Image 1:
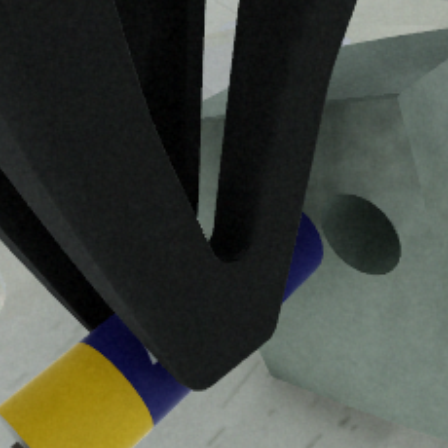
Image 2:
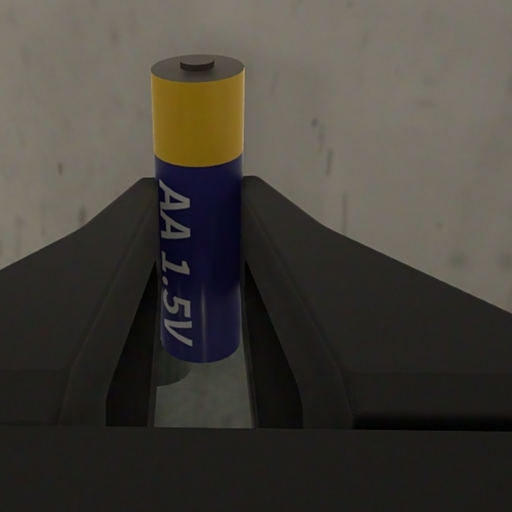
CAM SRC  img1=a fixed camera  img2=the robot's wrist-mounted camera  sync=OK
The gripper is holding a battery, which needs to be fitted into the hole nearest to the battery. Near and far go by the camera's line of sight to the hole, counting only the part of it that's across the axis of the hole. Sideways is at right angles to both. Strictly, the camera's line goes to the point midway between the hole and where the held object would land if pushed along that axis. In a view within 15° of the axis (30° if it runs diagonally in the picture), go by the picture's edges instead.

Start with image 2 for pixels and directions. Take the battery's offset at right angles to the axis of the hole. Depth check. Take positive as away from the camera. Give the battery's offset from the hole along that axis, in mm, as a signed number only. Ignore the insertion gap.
-2.3
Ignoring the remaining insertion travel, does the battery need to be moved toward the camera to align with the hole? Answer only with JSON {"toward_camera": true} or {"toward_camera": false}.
{"toward_camera": false}
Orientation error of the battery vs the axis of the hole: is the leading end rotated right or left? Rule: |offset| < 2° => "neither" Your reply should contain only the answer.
Right
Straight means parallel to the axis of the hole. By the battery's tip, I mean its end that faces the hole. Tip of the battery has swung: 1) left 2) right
2
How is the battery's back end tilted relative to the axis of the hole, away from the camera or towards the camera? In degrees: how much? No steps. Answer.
3° towards
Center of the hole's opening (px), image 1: [359, 235]
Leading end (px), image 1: [286, 236]
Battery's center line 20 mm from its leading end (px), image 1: [199, 312]
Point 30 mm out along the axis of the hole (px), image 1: [225, 364]
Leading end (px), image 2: [200, 340]
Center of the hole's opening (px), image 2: [150, 361]
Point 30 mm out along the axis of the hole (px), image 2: [159, 208]
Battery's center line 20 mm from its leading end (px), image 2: [199, 238]
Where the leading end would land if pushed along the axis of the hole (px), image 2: [197, 373]
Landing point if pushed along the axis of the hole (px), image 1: [313, 214]
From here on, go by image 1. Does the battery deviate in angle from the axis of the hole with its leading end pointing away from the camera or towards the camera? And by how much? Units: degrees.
6° away
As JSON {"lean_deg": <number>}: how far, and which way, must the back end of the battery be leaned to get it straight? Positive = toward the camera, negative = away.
{"lean_deg": -6}
